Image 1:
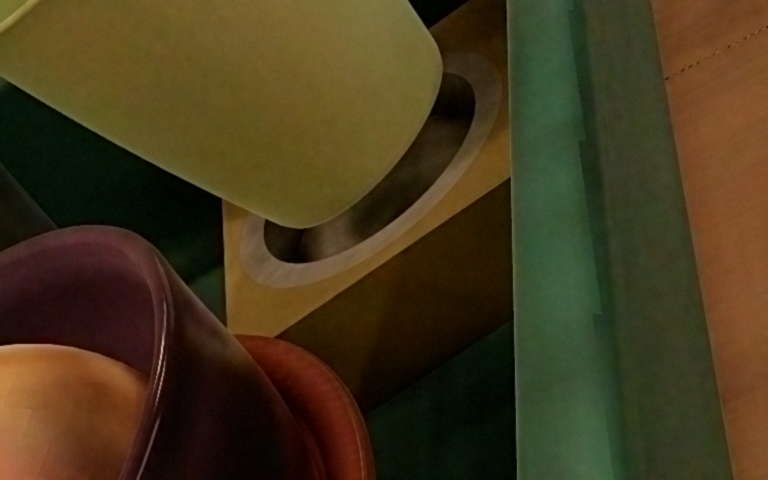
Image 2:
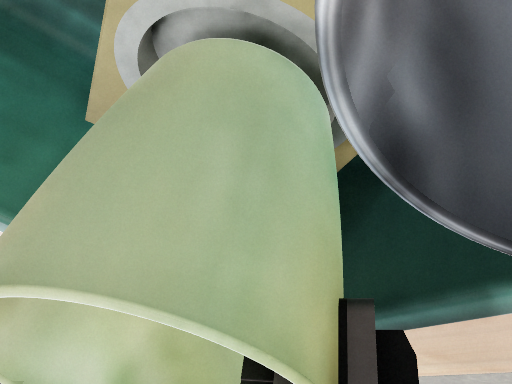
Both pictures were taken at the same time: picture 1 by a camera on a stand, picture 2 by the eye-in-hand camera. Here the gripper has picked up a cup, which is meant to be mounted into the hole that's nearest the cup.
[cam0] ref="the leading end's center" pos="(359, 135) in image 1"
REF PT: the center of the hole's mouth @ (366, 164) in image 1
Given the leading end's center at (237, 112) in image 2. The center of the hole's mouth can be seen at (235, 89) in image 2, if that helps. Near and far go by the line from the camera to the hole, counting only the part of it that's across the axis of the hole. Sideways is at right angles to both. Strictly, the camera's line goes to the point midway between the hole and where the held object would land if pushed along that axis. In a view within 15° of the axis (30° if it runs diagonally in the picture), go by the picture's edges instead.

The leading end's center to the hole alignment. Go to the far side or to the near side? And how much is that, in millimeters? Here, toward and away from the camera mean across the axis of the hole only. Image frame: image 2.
near side, 3 mm
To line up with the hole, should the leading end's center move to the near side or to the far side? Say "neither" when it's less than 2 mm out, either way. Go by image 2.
near side
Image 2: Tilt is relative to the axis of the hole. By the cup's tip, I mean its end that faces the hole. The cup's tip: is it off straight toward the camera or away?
Away, by 8°.
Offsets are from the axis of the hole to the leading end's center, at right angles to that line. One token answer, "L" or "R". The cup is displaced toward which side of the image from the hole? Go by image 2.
R
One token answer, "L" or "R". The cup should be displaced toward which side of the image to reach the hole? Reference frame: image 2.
L
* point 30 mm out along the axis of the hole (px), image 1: (284, 69)
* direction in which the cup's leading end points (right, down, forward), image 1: [0.69, 0.57, 0.45]
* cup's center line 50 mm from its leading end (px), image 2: (188, 258)
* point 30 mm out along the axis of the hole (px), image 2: (205, 175)
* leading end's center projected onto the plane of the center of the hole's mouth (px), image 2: (242, 98)
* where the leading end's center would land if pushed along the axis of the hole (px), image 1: (374, 152)
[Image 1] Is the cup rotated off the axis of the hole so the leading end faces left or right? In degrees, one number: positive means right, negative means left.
8
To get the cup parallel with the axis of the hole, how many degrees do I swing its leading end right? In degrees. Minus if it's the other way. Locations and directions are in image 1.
-8
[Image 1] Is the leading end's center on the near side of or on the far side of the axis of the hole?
far side
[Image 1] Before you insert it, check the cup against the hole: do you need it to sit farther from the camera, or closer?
Closer
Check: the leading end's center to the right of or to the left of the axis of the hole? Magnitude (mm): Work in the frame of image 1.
right, 3 mm
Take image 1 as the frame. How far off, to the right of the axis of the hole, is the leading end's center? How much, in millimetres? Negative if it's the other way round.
3
